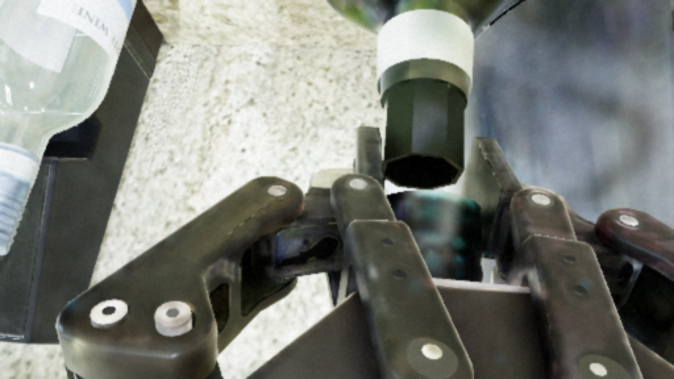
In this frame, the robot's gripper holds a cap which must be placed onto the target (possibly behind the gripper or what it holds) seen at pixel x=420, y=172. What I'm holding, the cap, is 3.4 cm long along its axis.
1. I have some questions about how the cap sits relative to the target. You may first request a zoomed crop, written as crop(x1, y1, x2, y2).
crop(310, 110, 510, 310)
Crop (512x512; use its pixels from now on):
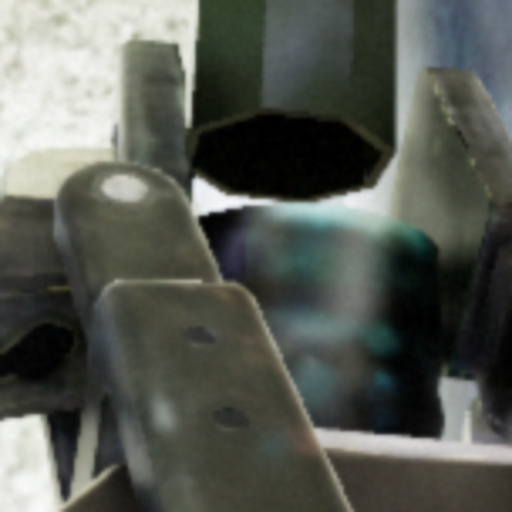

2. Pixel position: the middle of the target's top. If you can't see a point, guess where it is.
[285, 159]

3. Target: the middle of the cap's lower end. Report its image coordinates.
[297, 257]

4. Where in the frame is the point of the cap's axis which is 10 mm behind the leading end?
[296, 342]

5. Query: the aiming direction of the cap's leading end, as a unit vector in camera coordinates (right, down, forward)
[0.08, -0.92, 0.39]

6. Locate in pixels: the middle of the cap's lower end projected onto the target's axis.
[281, 264]

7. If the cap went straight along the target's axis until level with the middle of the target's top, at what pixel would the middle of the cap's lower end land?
[301, 150]

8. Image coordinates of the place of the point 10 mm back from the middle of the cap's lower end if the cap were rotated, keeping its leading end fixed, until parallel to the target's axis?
[294, 341]

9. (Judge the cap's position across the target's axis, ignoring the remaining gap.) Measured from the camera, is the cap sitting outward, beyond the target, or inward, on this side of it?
Inward

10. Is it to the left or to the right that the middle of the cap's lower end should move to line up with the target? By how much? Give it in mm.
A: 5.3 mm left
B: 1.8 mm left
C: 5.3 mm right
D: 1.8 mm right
B

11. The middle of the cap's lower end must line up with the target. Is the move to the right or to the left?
left

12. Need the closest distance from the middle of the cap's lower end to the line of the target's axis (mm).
2.9 mm
